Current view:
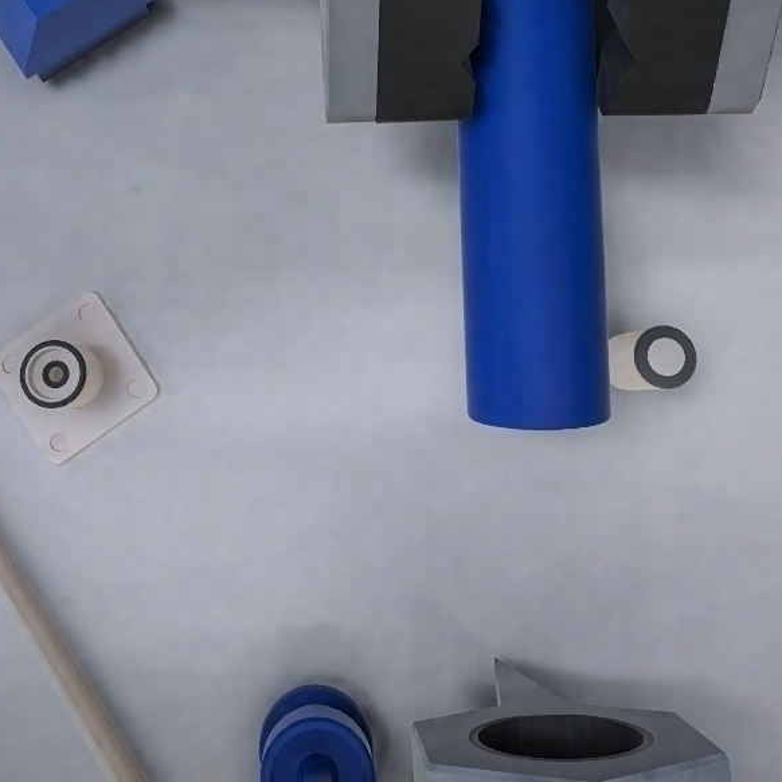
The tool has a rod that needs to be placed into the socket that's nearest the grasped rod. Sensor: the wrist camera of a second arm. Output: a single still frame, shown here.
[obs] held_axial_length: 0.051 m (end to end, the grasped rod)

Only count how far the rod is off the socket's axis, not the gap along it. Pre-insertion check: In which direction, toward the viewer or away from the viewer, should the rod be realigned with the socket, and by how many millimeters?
Away from the viewer, 2.1 mm
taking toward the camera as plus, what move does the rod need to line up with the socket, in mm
-2.1 mm
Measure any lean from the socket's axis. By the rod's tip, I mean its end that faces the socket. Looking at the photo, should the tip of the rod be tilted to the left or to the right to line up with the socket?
To the right.
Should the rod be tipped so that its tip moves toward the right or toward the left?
Its tip should move toward the right.
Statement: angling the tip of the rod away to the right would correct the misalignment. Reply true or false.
true
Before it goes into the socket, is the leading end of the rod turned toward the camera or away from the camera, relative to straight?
away
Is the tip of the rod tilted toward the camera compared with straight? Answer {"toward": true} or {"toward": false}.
{"toward": false}
